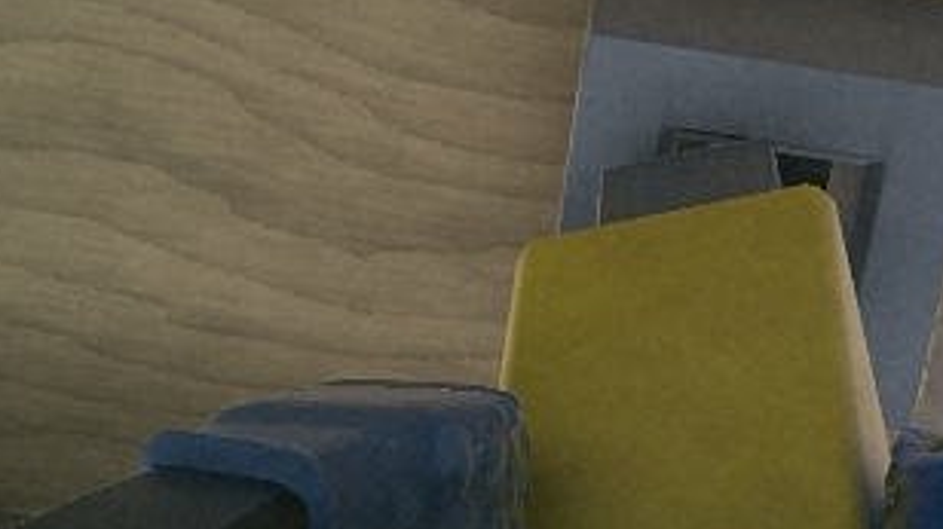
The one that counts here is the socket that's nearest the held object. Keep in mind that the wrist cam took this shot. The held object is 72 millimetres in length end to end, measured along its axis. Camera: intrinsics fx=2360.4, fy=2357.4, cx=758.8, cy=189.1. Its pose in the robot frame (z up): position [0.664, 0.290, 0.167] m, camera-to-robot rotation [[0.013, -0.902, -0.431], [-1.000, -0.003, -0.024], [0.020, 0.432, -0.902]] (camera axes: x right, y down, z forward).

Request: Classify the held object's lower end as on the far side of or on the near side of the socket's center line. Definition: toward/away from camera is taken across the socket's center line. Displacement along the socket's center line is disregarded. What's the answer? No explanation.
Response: Near side

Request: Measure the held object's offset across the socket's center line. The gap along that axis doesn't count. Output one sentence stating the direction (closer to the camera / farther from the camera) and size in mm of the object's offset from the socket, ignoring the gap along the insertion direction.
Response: The object is 3 mm closer to the camera.

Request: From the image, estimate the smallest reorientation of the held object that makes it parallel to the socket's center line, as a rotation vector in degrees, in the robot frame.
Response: [0, 0, 0]

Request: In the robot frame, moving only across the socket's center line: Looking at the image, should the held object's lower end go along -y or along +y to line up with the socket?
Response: -y

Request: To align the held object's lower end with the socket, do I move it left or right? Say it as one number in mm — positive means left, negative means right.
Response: -4

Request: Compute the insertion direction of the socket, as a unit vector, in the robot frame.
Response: [0.00, 0.00, -1.00]

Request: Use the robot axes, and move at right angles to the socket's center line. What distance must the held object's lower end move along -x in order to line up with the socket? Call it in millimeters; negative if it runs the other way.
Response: 3

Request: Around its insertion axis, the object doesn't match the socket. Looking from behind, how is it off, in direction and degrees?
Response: Counter-clockwise by 22°

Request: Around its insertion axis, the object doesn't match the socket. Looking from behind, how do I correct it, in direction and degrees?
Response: Clockwise by 22°
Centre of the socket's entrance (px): (755, 243)
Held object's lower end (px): (703, 211)
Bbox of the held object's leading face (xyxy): [611, 128, 794, 292]
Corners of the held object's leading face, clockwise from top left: (611, 158), (762, 128), (794, 262), (646, 292)
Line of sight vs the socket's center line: 27 degrees
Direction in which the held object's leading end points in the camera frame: [-0.03, -0.43, 0.90]

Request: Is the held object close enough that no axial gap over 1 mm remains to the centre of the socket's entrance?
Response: Yes
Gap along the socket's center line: 1 mm
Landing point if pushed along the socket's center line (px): (703, 207)
